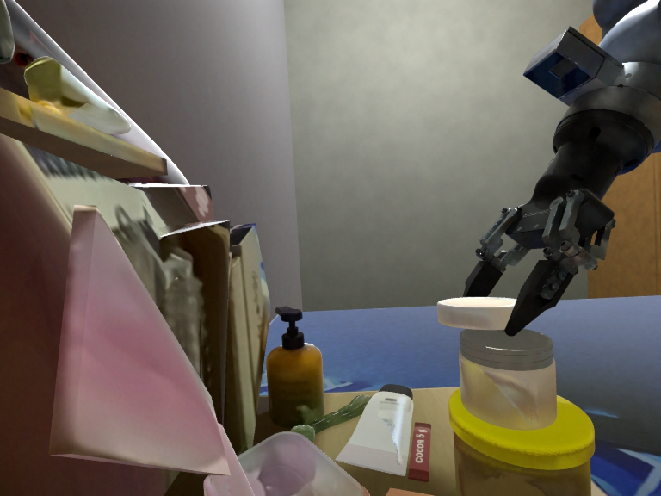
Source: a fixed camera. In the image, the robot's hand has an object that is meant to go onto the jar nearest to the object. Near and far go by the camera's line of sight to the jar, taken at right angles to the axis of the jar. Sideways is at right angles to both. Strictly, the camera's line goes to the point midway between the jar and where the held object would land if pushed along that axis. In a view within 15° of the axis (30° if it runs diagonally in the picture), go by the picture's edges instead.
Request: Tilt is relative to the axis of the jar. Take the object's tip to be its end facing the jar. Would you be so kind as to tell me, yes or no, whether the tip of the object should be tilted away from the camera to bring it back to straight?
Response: Yes
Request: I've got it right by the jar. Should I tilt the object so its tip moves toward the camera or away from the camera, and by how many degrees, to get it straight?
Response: Tip away from the camera, 4°
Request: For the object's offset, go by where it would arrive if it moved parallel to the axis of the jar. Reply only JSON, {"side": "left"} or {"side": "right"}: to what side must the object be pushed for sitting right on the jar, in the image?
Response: {"side": "right"}
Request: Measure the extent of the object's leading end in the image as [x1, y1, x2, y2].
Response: [438, 314, 530, 330]
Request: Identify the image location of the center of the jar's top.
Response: (503, 336)
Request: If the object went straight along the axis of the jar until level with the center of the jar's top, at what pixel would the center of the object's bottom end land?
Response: (482, 329)
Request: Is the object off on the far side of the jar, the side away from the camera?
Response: Yes
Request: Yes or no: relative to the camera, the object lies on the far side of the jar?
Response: Yes
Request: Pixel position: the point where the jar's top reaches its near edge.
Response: (505, 350)
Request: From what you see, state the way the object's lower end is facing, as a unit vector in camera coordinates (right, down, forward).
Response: [0.05, 1.00, -0.04]
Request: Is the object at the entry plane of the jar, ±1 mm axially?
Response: no
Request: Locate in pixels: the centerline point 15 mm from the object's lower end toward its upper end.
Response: (480, 302)
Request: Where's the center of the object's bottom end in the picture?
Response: (482, 321)
